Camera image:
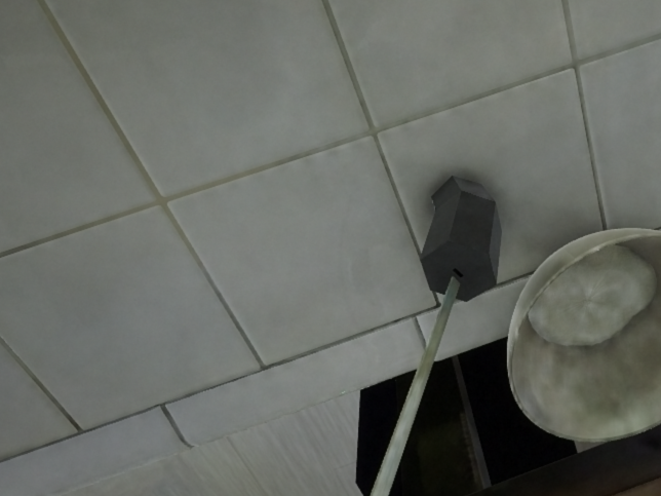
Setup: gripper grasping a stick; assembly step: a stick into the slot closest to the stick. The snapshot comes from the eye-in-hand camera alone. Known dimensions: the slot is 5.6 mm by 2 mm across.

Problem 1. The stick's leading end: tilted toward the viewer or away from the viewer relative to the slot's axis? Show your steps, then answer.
If it were straight, the stick would be seen about 42° from end-on
It's seen about 38° from end-on
Its tail end leans 42 - 38 = 4° toward the viewer, so its leading end points away from the viewer
So: Away
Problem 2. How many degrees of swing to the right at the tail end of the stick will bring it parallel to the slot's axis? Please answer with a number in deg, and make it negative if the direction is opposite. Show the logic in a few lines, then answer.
Leading end at (455, 280)
50 mm back along its center line: (425, 365)
If it were straight, that would be at (435, 375)
The difference has a component of 11.8 px to the left
At about 2.87 px/mm, that's 11.8 / 2.87 = 4.1 mm
Its tail end leans asin(4.1 / 50) = 5° that way, so its leading end points to the right
So: 5
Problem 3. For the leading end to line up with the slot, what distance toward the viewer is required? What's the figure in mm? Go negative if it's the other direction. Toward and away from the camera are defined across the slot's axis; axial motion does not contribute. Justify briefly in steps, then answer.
Leading end at (455, 280), slot at (457, 272)
Gap along the axis ≈ 3.3 mm
Pushed straight in, it lands at (456, 275)
Its miss has a component of 3.1 px away from the viewer
Scale that way ≈ 1.7 px/mm
Offset = 3.1 / 1.7 = 1.8 mm
So: 1.8
